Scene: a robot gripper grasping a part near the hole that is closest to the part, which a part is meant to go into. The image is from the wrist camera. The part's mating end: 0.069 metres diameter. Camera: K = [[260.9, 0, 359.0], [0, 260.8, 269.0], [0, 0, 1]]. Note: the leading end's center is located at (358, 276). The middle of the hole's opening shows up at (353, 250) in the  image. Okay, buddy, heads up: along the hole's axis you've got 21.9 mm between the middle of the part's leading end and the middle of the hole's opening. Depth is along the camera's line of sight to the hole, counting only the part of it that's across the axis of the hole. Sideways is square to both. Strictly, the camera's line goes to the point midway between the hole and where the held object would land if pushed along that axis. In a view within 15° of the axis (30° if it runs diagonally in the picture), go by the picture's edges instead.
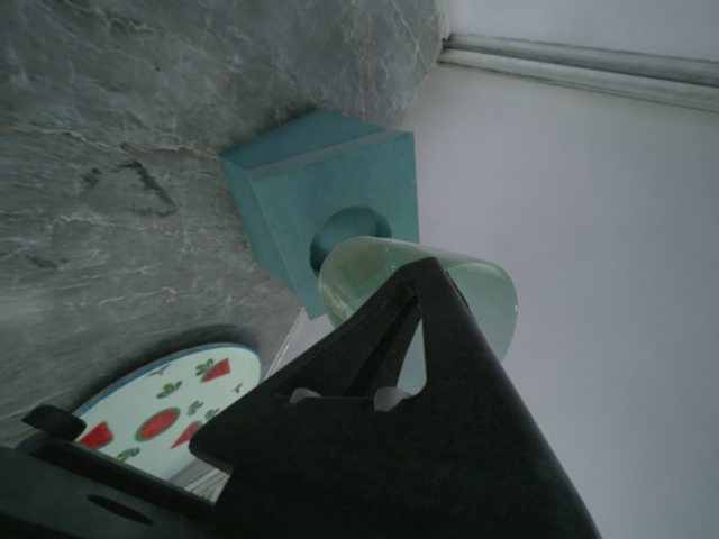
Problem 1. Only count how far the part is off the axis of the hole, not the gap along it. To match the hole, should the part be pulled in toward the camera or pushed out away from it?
Pulled in

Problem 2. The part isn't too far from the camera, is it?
Yes, it is.

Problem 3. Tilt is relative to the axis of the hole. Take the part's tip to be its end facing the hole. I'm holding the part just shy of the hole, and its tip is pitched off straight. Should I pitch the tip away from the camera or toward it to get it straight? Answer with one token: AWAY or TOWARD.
TOWARD

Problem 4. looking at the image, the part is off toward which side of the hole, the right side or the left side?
the left side

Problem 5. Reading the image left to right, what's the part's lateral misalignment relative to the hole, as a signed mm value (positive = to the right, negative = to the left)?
-11 mm

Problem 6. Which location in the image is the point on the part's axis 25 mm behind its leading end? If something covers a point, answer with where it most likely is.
(374, 290)

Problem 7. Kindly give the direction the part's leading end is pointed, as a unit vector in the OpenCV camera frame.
[-0.42, -0.33, 0.84]

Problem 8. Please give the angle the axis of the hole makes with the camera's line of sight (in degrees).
35.7

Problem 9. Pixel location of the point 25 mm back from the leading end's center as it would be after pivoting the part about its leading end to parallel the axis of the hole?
(374, 295)

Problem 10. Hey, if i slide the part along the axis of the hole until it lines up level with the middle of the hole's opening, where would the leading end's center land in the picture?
(346, 263)

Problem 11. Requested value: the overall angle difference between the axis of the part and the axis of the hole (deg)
8.8
